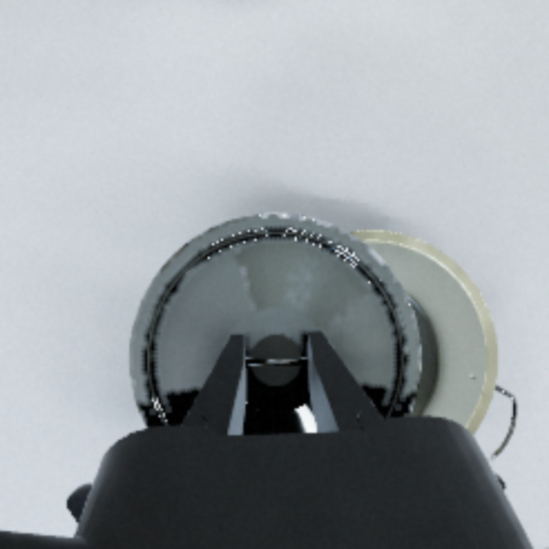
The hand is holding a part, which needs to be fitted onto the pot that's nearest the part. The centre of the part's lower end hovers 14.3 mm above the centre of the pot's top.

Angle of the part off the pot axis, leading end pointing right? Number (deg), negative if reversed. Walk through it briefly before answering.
Leading end at (275, 360)
20 mm back along its center line: (277, 362)
If it were straight, that would be at (275, 358)
The difference has a component of 1.7 px right
At about 3.32 px/mm, that's 1.7 / 3.32 = 0.5 mm
Its back end leans asin(0.5 / 20) = 1° that way, so its leading end points left
=> -1

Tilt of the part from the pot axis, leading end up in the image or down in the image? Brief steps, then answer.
Leading end at (275, 360)
20 mm back along its center line: (277, 362)
If it were straight, that would be at (275, 358)
The difference has a component of 3.9 px down in the image
At about 3.31 px/mm, that's 3.9 / 3.31 = 1.2 mm
Its back end leans asin(1.2 / 20) = 3° that way, so its leading end points up in the image
=> up

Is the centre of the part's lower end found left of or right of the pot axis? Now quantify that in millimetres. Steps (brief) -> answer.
Leading end at (275, 360), pot at (375, 359)
Gap along the axis ≈ 14.3 mm
Pushed straight on, it lands at (276, 360)
Its miss has a component of 99.8 px left
Scale that way ≈ 2.73 px/mm
Offset = 99.8 / 2.73 = 36.6 mm
=> left, 36.6 mm

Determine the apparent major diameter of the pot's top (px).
262 px

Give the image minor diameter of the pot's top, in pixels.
256 px

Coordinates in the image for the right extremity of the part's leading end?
(419, 357)

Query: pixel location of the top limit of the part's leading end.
(274, 213)

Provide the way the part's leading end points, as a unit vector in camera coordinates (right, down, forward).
[0.05, 0.09, 0.99]

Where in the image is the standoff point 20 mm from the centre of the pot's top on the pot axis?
(385, 358)

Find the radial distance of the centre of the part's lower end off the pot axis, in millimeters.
36.5 mm
